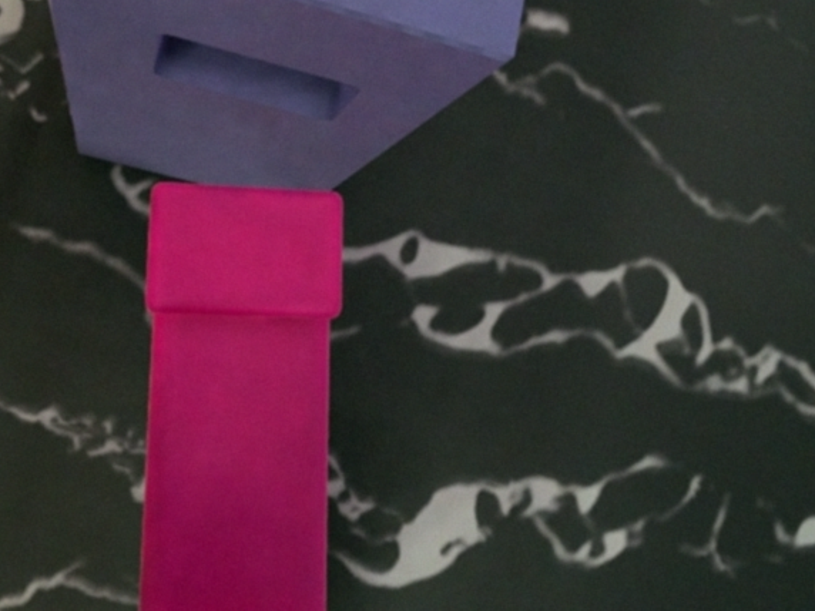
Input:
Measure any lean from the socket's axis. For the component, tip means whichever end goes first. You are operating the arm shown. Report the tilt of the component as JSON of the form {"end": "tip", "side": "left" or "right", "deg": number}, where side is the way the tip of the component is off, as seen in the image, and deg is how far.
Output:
{"end": "tip", "side": "left", "deg": 11}

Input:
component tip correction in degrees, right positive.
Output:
11

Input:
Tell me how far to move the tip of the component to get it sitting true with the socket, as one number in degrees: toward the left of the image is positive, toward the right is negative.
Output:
-11°

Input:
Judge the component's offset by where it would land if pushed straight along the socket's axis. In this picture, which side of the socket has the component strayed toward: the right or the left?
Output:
It has strayed toward the right.

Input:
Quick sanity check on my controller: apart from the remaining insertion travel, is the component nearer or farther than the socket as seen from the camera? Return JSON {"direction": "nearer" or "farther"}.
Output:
{"direction": "nearer"}
